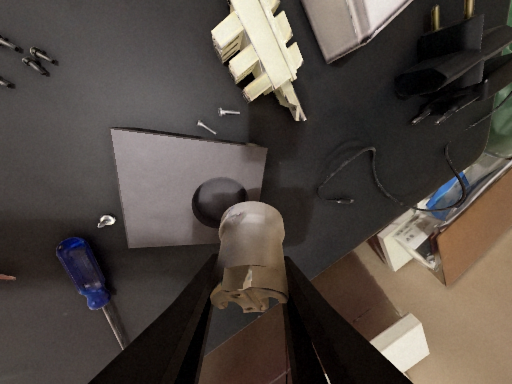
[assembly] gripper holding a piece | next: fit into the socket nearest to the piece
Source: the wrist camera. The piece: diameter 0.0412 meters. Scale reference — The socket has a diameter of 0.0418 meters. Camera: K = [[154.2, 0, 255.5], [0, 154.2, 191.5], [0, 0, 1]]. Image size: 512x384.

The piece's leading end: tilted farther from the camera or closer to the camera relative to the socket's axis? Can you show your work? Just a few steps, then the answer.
If it were straight, the piece would be seen about 36° from end-on
It's seen about 50° from end-on
Its rear end leans 50 - 36 = 14° farther from the camera, so its leading end points closer to the camera
Answer: closer
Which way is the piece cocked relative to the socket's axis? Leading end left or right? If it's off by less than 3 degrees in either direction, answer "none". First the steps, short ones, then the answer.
Leading end at [252, 223]
30 mm back along its center line: [251, 269]
If it were straight, that would be at [266, 256]
The difference has a component of 18.2 px left
At about 2.01 px/mm, that's 18.2 / 2.01 = 9.1 mm
Its rear end leans asin(9.1 / 30) = 18° that way, so its leading end points right
Answer: right
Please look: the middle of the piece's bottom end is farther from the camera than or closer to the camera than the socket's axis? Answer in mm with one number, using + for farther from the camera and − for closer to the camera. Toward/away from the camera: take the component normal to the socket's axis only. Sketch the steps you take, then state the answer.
Leading end at [252, 223], socket at [221, 204]
Gap along the axis ≈ 20.4 mm
Pushed straight in, it lands at [245, 209]
Its miss has a component of 11.7 px farther from the camera
Scale that way ≈ 1.16 px/mm
Offset = 11.7 / 1.16 = 10.1 mm
Answer: 10.1
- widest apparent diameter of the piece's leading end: 61 px
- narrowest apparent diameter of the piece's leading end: 41 px
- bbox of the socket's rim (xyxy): [191, 177, 248, 228]
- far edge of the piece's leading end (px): [258, 241]
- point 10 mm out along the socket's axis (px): [222, 210]
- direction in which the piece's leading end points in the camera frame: [0.00, -0.62, 0.78]
